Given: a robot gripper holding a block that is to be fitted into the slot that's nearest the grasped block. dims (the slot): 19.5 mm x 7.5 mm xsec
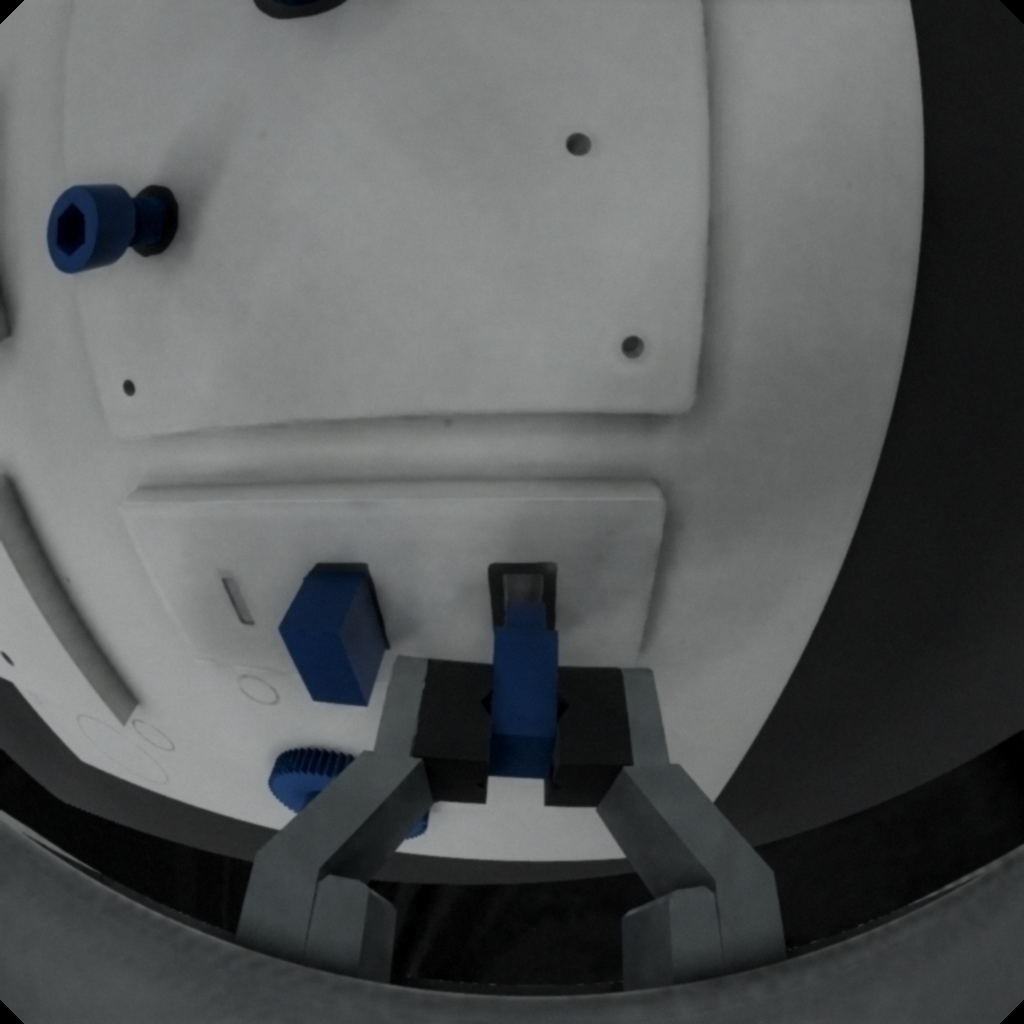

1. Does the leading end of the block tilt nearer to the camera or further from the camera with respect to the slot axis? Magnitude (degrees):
further, 9°
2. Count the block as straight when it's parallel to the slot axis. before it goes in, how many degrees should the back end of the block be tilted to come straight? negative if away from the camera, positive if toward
-9°
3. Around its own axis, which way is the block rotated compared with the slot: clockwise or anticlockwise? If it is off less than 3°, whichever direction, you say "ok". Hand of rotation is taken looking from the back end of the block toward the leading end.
clockwise
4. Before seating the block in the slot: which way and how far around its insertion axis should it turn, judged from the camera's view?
counterclockwise 5°
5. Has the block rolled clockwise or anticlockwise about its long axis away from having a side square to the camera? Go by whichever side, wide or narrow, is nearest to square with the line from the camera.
clockwise
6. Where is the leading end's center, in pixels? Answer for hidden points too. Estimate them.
x=521, y=643
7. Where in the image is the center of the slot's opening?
x=523, y=612
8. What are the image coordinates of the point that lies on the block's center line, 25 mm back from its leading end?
x=520, y=749
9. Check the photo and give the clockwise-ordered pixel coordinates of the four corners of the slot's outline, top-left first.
x=502, y=573, x=543, y=573, x=541, y=646, x=505, y=645
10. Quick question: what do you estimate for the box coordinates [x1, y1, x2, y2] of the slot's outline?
[502, 573, 543, 646]
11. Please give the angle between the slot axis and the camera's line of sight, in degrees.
43°
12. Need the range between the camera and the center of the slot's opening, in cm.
9.6 cm
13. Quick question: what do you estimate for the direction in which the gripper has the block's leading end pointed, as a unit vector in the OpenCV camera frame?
[0.02, -0.38, 0.92]
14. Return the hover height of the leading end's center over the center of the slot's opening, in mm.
9 mm
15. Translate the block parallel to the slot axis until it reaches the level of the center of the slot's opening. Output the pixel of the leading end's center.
x=522, y=611
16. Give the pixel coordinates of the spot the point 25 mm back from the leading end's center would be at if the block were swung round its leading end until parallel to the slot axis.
x=517, y=764
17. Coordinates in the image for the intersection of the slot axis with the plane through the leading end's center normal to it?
x=522, y=644
